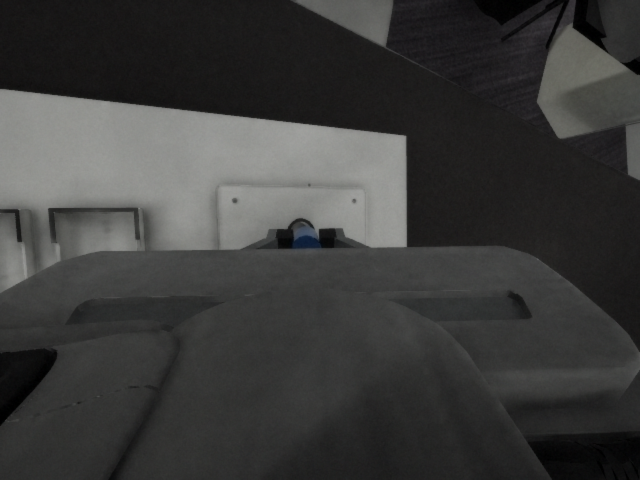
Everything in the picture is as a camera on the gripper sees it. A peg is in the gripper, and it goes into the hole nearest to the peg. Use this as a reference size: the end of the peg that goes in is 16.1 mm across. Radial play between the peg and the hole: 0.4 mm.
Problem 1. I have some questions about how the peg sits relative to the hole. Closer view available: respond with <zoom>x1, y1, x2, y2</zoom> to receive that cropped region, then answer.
<zoom>270, 170, 370, 270</zoom>
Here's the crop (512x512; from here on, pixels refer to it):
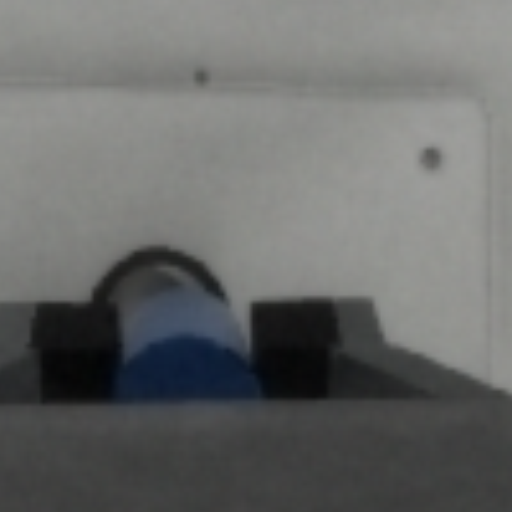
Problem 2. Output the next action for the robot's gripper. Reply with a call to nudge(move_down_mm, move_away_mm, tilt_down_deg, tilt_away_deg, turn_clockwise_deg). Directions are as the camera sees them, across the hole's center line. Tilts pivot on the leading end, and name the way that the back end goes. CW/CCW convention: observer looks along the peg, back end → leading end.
nudge(-2.5, -0.3, -8, 21, 0)
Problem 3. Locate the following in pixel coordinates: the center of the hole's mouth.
[159, 325]
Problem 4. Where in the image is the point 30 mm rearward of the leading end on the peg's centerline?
[184, 384]
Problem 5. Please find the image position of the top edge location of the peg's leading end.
[191, 287]
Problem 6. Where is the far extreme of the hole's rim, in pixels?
[215, 332]
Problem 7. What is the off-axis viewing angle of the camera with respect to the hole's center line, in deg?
21°
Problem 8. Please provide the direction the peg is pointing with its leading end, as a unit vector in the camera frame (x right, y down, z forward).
[-0.05, -0.15, 0.99]
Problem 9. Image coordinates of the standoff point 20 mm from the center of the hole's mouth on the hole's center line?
[214, 330]
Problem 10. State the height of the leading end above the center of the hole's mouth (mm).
9.7 mm
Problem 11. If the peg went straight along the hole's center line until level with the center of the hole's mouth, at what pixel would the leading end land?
[159, 343]
